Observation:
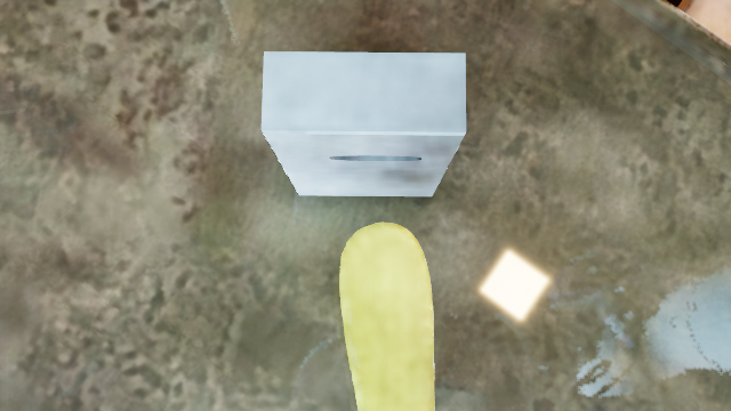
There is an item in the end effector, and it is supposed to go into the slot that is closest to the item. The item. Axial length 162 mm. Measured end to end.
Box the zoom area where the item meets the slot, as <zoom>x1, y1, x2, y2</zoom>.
<zoom>190, 71, 530, 411</zoom>
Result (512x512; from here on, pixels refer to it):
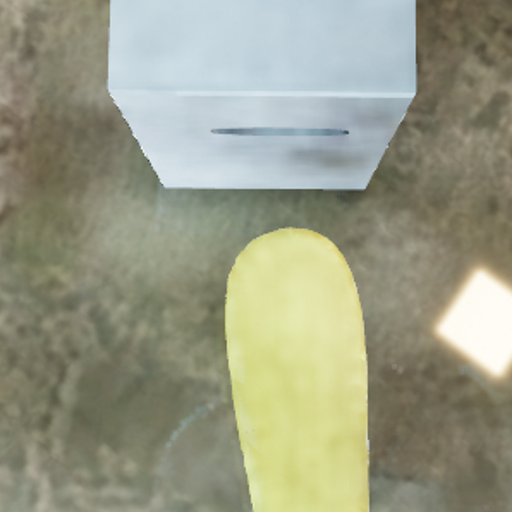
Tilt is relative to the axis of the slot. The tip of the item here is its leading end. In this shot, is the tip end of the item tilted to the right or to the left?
It's tilted to the left.
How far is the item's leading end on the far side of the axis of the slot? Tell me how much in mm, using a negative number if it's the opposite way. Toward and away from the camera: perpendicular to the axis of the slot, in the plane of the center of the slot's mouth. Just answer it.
-0.1
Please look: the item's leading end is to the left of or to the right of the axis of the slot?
right
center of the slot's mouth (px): (280, 131)
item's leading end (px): (283, 228)
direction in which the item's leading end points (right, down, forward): [-0.12, -0.98, 0.13]
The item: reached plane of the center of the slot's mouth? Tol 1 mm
no
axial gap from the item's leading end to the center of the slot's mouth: 16.2 mm
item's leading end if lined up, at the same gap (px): (279, 228)
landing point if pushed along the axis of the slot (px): (284, 131)
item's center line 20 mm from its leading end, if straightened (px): (282, 351)
